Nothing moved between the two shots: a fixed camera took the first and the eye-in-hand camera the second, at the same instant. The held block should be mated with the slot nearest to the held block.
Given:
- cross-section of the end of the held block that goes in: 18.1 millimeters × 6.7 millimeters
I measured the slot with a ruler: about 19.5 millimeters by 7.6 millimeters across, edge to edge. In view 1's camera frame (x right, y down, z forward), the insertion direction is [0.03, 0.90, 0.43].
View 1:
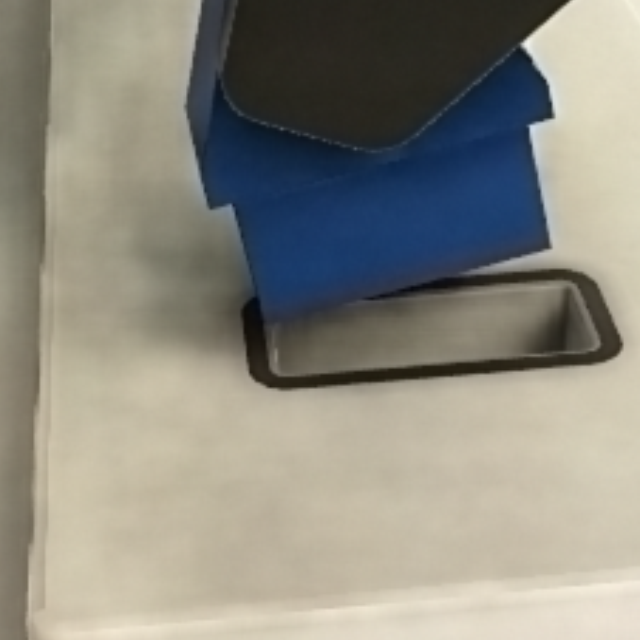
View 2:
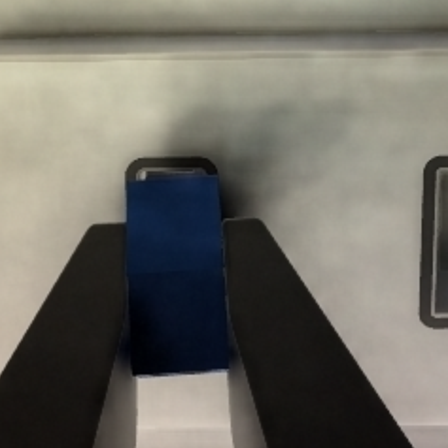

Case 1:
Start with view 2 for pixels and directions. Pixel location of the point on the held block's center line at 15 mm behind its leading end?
(178, 287)
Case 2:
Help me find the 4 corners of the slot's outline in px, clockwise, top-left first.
(140, 171), (203, 171), (205, 319), (144, 320)
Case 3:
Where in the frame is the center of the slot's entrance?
(173, 247)
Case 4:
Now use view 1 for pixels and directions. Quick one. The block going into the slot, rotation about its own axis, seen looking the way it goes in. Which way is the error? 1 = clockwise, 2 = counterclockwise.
2
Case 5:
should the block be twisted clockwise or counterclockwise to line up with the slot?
clockwise
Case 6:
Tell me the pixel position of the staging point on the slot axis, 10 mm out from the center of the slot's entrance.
(428, 186)
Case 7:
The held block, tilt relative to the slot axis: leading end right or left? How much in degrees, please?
11° right
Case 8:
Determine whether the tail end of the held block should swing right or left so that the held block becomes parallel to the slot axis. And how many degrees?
11° right
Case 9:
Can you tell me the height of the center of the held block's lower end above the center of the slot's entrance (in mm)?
4
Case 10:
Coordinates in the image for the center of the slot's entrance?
(428, 326)
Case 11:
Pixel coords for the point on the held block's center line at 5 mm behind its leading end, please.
(382, 191)
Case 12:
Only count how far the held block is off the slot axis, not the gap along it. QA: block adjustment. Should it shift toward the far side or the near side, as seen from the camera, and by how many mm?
Near side, 1 mm
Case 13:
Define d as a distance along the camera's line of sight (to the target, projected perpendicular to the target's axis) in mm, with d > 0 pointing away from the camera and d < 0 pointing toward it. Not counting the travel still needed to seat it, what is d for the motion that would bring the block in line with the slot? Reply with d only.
-1
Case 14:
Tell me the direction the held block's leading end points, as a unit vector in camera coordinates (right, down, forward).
[0.21, 0.88, 0.42]
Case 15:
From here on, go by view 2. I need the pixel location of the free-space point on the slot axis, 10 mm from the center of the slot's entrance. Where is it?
(170, 285)
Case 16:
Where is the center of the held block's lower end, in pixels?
(179, 249)
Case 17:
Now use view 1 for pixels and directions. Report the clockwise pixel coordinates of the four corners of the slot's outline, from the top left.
(268, 306), (567, 282), (594, 347), (278, 372)
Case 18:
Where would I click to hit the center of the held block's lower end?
(398, 260)
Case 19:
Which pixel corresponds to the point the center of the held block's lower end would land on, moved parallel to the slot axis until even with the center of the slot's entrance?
(399, 320)
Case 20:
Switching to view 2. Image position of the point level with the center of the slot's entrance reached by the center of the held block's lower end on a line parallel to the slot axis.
(180, 233)
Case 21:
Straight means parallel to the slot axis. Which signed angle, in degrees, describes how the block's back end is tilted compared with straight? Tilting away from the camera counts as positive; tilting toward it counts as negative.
-11°
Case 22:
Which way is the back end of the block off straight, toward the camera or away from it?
Toward the camera, by 11°.
